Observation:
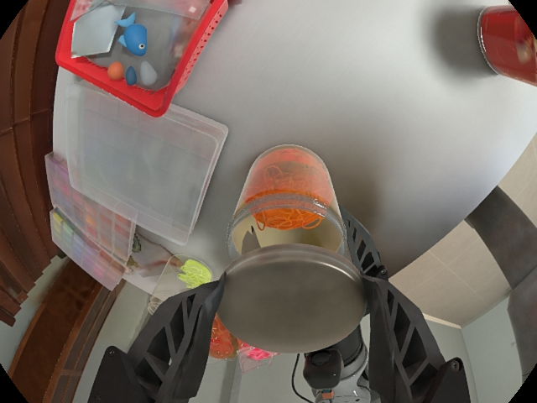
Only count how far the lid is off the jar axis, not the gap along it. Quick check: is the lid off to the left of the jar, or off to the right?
It's off to the right.
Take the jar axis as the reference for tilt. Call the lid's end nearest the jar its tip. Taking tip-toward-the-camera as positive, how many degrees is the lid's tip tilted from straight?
-14.7 degrees
